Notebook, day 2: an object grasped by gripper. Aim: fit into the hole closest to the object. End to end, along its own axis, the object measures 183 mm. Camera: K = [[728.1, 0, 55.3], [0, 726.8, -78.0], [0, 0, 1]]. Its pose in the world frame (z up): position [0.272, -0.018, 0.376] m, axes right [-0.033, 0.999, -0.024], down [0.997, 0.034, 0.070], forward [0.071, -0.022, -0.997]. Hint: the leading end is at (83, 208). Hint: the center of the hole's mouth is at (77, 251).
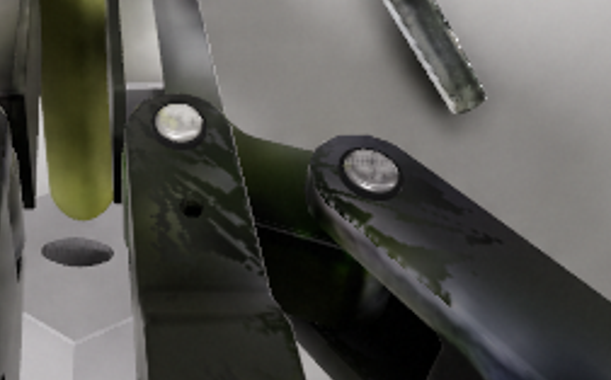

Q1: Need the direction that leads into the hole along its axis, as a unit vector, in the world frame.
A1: [0.96, 0.00, -0.28]
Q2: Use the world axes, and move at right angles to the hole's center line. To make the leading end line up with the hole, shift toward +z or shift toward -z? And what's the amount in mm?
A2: -z, 9.0 mm
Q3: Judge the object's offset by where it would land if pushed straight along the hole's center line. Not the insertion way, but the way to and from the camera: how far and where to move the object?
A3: 9.3 mm farther from the camera
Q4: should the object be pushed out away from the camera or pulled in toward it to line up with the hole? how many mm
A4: pushed out away from the camera, 9.3 mm
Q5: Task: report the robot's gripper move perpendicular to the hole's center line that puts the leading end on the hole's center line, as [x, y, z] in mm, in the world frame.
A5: [-2.6, -0.5, -9.0]
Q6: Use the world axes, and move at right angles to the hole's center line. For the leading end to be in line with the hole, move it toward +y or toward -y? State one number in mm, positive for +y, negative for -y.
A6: -0.5
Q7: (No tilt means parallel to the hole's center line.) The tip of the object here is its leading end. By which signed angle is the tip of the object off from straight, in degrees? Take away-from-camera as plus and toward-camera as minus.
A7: +3°
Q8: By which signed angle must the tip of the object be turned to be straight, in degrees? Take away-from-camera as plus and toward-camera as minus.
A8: -3°
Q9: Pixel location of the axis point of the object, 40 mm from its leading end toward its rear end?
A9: (74, 32)
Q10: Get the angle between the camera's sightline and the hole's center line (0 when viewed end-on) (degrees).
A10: 45 deg
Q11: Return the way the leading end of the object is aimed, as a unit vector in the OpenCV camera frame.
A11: [0.05, 0.92, 0.39]
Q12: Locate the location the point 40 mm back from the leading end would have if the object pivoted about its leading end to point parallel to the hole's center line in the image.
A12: (92, 26)
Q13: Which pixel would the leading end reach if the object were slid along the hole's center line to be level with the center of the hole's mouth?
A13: (79, 287)
